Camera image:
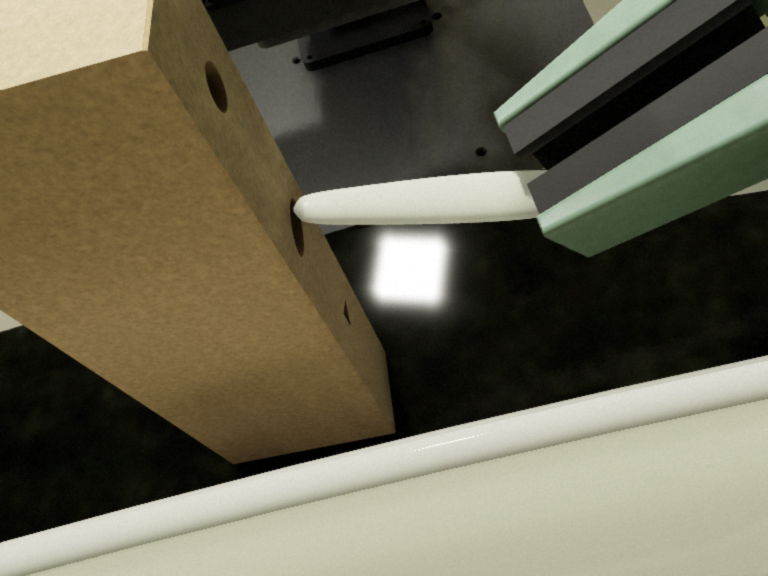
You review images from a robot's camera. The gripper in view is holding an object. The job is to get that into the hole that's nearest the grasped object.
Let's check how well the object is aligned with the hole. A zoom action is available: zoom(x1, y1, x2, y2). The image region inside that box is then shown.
zoom(220, 40, 470, 290)
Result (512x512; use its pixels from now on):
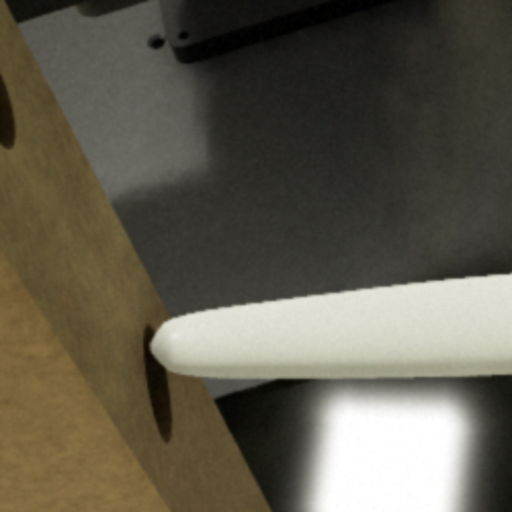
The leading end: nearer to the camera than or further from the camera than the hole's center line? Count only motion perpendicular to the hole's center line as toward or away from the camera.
nearer
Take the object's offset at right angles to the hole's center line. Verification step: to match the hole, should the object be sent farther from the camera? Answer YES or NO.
YES
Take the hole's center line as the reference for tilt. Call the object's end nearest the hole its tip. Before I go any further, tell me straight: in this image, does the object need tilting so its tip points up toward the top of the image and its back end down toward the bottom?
No
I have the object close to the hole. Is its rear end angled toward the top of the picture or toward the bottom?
Bottom
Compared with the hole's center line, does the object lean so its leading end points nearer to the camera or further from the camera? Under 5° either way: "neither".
nearer
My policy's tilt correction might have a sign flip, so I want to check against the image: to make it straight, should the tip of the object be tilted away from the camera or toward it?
The tip should be tilted away from the camera.
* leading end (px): (150, 347)
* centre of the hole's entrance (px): (157, 382)
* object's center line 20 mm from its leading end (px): (339, 335)
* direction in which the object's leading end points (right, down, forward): [-0.98, 0.09, -0.18]
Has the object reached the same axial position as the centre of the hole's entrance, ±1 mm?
yes
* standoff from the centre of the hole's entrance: 0.10 cm
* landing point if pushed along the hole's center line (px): (142, 349)
